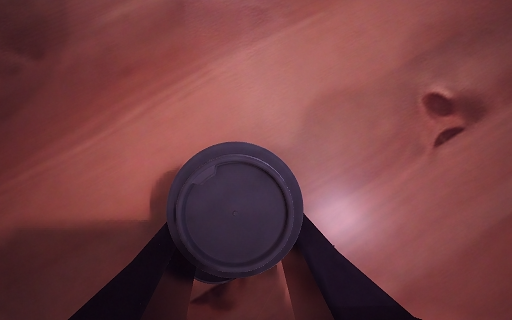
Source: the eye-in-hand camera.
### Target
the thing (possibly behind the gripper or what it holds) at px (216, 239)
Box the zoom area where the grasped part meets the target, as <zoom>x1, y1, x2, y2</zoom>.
<zoom>140, 100, 360, 320</zoom>
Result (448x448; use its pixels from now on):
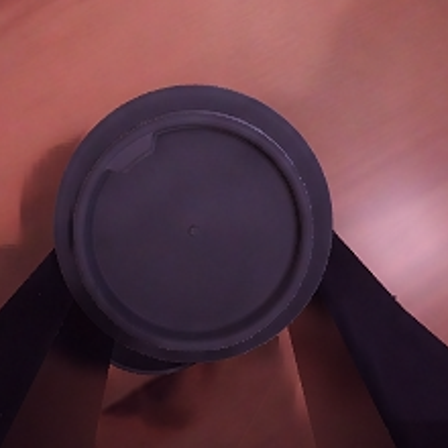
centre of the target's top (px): (154, 283)
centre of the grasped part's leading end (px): (195, 221)
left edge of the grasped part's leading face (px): (56, 221)
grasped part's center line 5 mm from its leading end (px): (194, 229)
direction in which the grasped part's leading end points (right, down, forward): [-0.05, -0.04, 1.00]
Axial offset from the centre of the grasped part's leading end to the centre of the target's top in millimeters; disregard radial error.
Unclear when looking along the axis: about 22 to 35 mm. A side view would settle it.
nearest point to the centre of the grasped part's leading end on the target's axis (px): (137, 305)
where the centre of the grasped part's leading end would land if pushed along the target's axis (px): (197, 221)
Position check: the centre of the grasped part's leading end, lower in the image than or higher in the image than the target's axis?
higher
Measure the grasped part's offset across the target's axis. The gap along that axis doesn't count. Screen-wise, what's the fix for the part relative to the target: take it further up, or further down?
Take it further down on the screen.
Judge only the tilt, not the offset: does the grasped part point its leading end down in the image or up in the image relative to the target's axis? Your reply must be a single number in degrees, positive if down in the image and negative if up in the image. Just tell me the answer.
-11
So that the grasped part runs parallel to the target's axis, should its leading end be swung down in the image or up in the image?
down
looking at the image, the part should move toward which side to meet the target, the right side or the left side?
the left side
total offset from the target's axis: 13 mm
